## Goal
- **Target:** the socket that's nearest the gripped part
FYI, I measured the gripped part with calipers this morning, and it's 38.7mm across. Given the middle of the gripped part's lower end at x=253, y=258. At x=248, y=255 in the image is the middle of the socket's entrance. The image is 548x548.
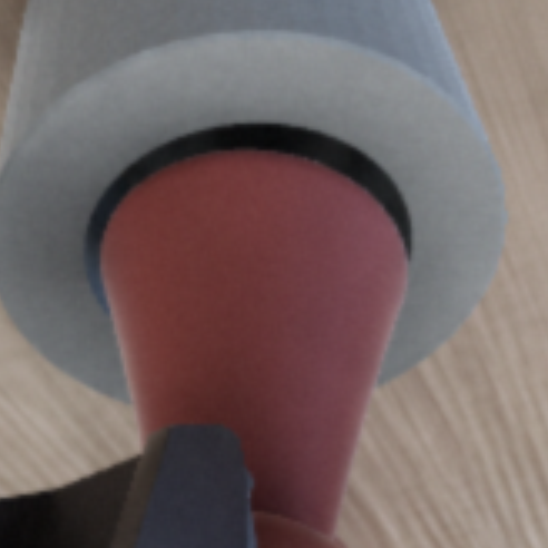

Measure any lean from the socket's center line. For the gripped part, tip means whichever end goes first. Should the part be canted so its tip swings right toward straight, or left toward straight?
Left
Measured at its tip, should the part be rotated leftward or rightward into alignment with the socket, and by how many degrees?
Leftward, 8°
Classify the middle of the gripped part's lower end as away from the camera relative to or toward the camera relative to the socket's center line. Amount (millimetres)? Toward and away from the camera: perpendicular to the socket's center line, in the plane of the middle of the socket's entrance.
toward, 2 mm
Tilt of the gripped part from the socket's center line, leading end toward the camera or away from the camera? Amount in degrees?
toward, 1°
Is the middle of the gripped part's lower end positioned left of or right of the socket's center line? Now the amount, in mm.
right, 1 mm
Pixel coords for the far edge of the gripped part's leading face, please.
x=264, y=357
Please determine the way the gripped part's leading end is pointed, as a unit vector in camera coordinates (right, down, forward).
[0.07, -0.61, 0.79]
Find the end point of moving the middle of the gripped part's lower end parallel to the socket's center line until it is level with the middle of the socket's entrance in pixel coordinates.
x=251, y=242
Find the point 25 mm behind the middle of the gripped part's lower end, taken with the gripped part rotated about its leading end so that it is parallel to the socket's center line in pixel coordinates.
x=270, y=415
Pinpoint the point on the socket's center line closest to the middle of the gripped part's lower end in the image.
x=250, y=272
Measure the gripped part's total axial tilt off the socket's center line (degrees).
8°
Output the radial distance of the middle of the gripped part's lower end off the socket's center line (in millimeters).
2 mm
